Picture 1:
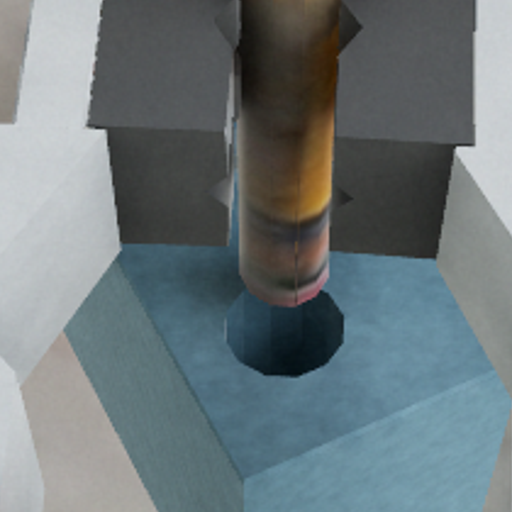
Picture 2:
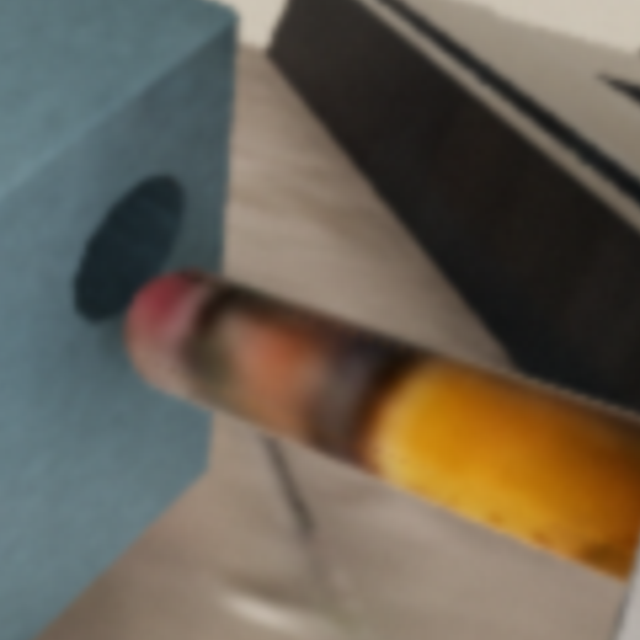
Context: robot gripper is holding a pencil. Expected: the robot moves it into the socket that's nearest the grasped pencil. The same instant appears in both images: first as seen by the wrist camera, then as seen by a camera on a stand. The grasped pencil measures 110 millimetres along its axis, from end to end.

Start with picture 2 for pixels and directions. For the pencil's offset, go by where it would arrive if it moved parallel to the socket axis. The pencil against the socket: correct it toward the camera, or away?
toward the camera

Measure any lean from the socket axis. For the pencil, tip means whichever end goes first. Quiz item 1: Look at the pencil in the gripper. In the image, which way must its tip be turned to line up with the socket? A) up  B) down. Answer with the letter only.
A

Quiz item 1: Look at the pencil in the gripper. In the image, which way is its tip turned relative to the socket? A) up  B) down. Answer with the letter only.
B

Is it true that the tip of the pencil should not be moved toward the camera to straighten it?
No

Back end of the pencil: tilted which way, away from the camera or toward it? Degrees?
Toward the camera, 7°

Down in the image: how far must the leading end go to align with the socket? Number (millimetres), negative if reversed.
-3.1

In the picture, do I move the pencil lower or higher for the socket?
Move it higher in the picture.
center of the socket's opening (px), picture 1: [284, 326]
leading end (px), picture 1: [284, 274]
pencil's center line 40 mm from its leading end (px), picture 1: [289, 47]
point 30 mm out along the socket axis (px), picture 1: [286, 105]
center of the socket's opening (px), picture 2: [130, 250]
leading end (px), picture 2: [150, 318]
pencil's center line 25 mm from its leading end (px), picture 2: [528, 460]
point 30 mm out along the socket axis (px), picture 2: [556, 514]
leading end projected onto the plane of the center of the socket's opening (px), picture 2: [115, 295]
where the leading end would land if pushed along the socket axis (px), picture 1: [283, 295]

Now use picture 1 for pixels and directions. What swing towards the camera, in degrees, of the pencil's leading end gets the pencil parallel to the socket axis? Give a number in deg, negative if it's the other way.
13

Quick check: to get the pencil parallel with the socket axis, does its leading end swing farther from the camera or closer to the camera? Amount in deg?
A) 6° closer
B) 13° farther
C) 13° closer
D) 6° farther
C

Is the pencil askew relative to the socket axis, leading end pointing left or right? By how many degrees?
0°
